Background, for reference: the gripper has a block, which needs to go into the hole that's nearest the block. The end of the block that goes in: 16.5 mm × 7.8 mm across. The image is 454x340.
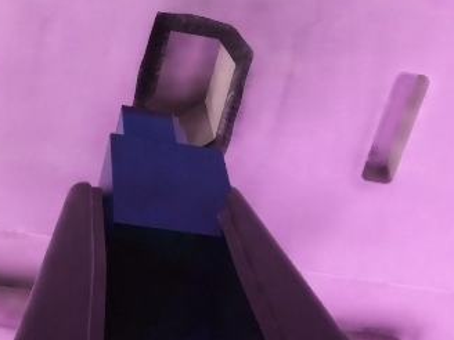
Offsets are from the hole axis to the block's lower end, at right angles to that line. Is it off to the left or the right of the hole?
left

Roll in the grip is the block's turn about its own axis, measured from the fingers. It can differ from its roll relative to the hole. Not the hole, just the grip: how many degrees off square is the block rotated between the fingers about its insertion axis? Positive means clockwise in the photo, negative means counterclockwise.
9°

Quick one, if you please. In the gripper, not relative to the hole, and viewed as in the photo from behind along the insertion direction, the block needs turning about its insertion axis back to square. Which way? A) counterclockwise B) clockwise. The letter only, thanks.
A

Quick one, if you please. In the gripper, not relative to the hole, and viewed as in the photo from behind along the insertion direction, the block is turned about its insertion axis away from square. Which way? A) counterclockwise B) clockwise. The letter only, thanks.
B
